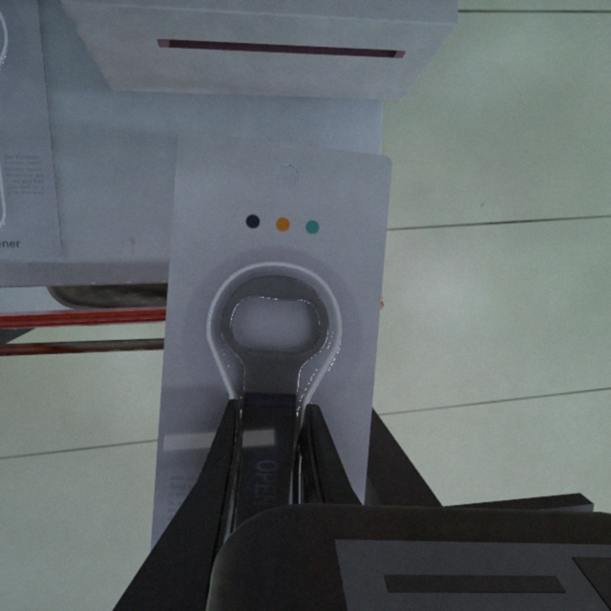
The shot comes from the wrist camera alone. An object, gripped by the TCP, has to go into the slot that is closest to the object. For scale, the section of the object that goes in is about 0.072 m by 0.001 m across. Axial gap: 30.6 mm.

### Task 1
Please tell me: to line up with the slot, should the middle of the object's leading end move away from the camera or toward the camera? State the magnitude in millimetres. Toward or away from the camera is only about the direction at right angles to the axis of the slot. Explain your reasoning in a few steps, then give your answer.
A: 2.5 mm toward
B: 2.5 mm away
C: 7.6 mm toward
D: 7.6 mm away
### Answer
Leading end at (288, 144), slot at (285, 49)
Gap along the axis ≈ 30.6 mm
Pushed straight in, it lands at (285, 53)
Its miss has a component of 4.4 px away from the camera
Scale that way ≈ 1.79 px/mm
Offset = 4.4 / 1.79 = 2.5 mm
Answer: A

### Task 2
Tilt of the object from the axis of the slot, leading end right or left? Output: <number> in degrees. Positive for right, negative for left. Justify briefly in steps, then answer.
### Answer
Leading end at (288, 144)
50 mm back along its center line: (277, 293)
If it were straight, that would be at (293, 293)
The difference has a component of 16.3 px left
At about 2.98 px/mm, that's 16.3 / 2.98 = 5.5 mm
Its back end leans asin(5.5 / 50) = 6° that way, so its leading end points right
Answer: +6

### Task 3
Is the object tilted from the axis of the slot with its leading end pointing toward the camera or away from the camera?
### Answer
toward
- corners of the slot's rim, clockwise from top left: (167, 39), (397, 50), (393, 57), (169, 47)
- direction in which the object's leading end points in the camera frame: [0.08, -1.00, -0.03]
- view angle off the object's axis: 72°
